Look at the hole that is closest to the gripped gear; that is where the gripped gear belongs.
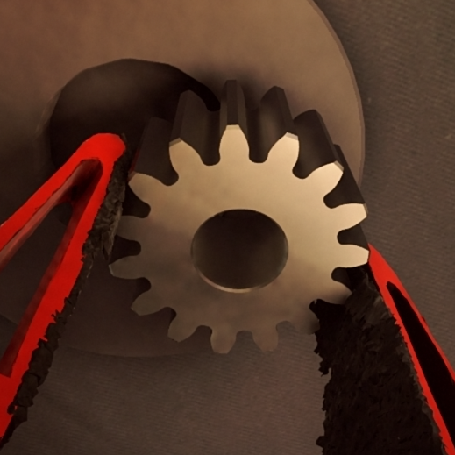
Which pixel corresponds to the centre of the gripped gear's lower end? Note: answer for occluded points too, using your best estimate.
(237, 184)

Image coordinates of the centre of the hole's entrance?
(138, 163)

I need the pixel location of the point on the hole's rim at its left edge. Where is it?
(32, 156)

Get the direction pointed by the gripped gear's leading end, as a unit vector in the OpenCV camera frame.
[-0.03, -0.44, 0.90]

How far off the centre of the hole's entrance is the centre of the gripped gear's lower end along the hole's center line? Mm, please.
12.6 mm

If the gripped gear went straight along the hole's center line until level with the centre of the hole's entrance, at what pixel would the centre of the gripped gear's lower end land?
(233, 165)

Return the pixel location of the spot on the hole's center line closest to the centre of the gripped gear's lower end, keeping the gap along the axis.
(132, 182)

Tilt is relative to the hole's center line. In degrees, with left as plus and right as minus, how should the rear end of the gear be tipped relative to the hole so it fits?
-2°

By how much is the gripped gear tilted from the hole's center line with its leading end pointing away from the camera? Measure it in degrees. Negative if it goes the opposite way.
-6

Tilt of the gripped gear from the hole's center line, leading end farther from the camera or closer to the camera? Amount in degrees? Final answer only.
closer, 6°
